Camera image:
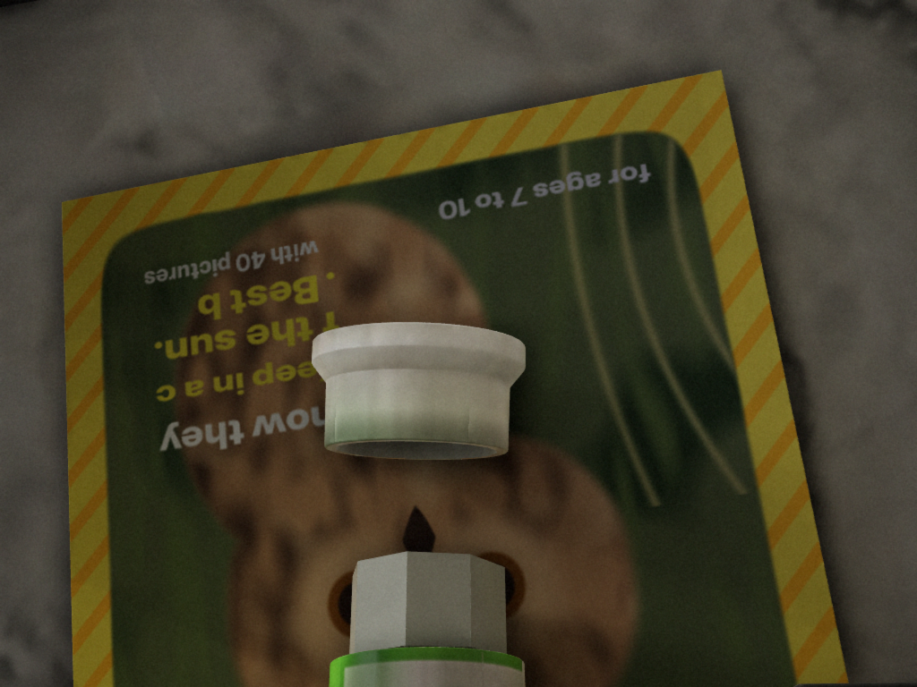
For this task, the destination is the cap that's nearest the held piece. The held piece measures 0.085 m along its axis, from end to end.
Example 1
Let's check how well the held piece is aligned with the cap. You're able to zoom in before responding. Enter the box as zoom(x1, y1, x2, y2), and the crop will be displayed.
zoom(260, 307, 640, 687)
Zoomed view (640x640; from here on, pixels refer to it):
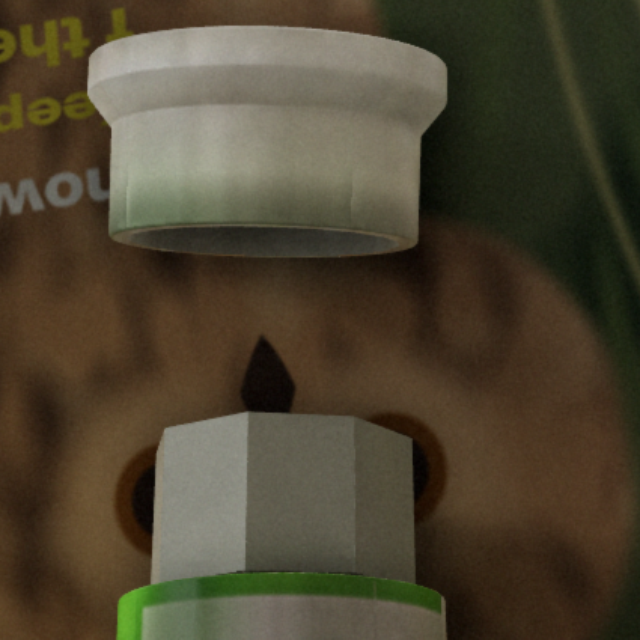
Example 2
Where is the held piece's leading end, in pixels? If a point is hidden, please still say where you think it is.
[282, 445]
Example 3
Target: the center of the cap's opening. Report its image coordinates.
[263, 242]
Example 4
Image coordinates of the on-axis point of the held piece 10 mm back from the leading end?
[281, 556]
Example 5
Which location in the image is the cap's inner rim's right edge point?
[399, 245]
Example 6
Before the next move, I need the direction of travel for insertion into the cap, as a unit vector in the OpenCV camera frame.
[0.02, -0.98, 0.21]
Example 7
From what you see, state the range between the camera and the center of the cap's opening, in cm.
16.8 cm
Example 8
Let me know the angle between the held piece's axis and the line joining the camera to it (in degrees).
76°
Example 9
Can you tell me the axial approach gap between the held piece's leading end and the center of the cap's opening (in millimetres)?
18.5 mm
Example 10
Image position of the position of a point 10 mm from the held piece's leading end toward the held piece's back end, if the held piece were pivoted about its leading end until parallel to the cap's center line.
[279, 558]
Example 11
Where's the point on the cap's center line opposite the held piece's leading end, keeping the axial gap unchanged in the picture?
[257, 444]
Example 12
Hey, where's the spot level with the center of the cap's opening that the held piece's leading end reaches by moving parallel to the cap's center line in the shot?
[287, 242]
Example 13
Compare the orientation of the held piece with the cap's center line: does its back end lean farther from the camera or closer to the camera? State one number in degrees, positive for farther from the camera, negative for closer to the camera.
-15
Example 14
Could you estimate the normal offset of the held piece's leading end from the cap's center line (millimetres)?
2.2 mm
